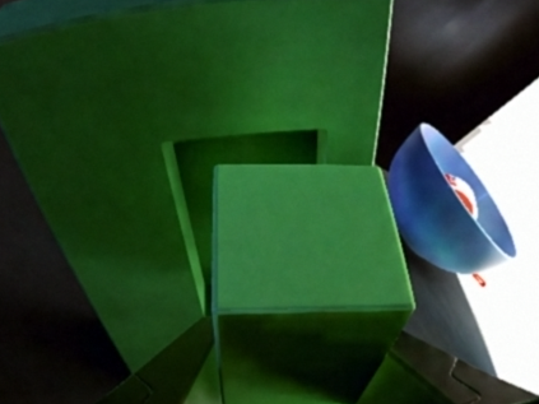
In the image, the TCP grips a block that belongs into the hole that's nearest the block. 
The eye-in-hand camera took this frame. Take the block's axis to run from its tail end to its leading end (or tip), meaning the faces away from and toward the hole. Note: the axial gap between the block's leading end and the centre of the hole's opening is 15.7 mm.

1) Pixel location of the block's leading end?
(285, 263)

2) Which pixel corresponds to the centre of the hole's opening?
(253, 241)

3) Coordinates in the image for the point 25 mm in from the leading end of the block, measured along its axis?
(294, 371)

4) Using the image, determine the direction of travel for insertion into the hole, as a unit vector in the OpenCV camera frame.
[-0.06, -0.83, 0.56]

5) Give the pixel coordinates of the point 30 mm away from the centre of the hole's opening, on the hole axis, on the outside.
(261, 345)

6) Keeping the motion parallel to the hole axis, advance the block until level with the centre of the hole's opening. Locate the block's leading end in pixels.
(279, 212)

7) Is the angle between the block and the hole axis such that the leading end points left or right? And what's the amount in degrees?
right, 1°

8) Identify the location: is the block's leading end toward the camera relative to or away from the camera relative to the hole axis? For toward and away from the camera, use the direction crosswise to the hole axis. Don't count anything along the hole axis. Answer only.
toward

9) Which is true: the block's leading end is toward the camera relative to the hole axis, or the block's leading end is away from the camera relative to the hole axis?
toward

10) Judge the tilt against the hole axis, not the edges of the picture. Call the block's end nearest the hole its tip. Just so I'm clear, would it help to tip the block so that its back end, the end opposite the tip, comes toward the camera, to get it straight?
Yes

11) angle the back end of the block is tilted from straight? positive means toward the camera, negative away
-5°

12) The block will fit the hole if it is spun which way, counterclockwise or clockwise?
counterclockwise

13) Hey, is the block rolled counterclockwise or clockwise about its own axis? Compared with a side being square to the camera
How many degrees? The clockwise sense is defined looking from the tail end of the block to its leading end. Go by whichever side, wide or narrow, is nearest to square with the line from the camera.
clockwise, 7°
